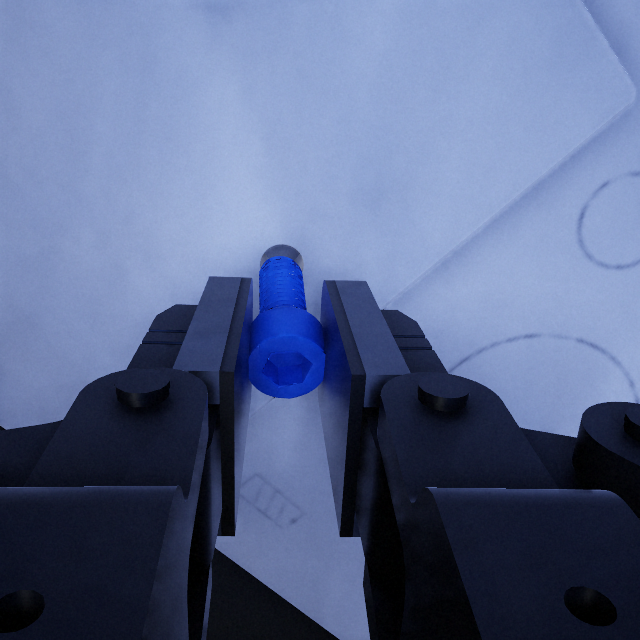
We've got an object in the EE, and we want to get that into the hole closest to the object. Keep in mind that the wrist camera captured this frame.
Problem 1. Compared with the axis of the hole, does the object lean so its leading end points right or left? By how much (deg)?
2.9 deg left
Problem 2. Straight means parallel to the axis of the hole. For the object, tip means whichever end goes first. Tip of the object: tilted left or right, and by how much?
Left by 2.9°
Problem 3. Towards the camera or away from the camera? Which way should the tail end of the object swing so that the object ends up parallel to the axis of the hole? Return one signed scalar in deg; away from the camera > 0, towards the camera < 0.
-10.6
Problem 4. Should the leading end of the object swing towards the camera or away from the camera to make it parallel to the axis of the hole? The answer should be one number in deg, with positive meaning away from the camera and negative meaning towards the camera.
+10.6
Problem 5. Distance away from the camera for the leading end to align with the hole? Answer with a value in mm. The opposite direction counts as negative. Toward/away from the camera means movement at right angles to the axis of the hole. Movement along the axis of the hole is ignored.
+2.1
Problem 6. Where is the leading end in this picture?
[280, 274]
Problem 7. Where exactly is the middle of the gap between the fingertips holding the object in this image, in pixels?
[287, 351]
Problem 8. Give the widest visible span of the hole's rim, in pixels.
43
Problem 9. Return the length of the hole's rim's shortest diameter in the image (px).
40
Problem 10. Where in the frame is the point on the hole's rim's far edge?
[281, 285]
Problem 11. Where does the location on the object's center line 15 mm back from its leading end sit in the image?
[284, 319]
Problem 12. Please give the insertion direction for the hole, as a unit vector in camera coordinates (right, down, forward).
[-0.05, -0.41, 0.91]
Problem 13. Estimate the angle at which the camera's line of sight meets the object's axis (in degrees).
31.0
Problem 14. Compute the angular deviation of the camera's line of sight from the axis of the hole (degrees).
19.4
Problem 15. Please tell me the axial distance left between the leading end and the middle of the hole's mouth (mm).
11.1
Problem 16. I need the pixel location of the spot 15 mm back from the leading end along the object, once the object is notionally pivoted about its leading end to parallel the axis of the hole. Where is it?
[280, 304]
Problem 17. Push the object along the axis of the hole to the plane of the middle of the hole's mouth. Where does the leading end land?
[281, 256]
